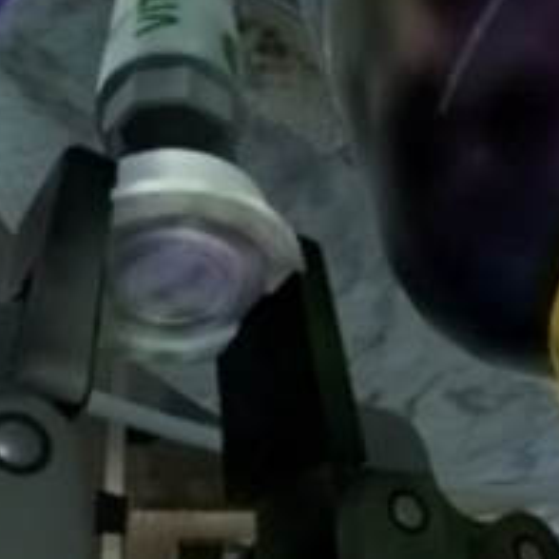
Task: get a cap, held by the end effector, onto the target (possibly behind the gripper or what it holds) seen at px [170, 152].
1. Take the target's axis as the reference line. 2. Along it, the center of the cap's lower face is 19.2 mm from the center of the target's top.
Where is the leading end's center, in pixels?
(170, 225)

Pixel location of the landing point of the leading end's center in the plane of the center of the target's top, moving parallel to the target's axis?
(171, 145)

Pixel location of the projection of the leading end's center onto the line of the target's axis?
(168, 233)

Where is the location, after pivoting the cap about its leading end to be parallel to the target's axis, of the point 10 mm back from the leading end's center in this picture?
(170, 277)

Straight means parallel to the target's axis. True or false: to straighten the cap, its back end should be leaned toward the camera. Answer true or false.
false

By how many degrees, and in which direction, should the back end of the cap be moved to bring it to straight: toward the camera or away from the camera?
3.9°, away from the camera

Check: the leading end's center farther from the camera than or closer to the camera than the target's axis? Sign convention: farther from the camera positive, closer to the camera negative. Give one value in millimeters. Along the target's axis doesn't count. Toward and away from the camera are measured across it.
-1.5

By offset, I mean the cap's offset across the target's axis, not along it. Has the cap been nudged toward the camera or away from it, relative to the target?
Toward it
